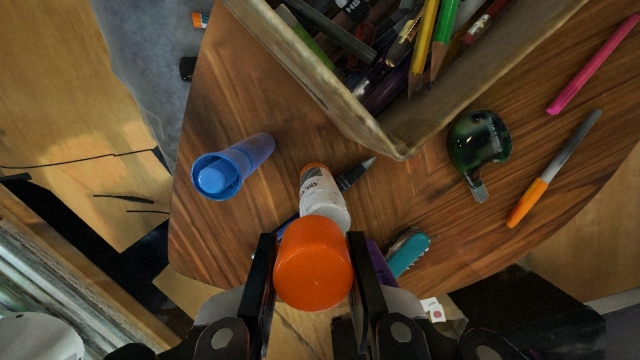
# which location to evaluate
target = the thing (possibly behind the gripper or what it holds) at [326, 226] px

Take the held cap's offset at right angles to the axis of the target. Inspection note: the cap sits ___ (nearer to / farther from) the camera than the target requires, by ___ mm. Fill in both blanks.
Farther from, 1.1 mm
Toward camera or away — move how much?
1.1 mm toward the camera.
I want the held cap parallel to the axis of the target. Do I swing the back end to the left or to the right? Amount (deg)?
Right, 1.6°
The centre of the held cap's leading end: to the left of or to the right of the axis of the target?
Left
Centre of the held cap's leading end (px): [313, 243]
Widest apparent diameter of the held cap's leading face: 63 px
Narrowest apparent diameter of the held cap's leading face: 56 px
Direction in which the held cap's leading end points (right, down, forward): [-0.05, -0.23, 0.97]
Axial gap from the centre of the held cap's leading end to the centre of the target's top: 1.17 cm
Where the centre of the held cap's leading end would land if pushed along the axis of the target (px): [312, 231]
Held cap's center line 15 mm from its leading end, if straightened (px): [315, 264]
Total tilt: 2.5°
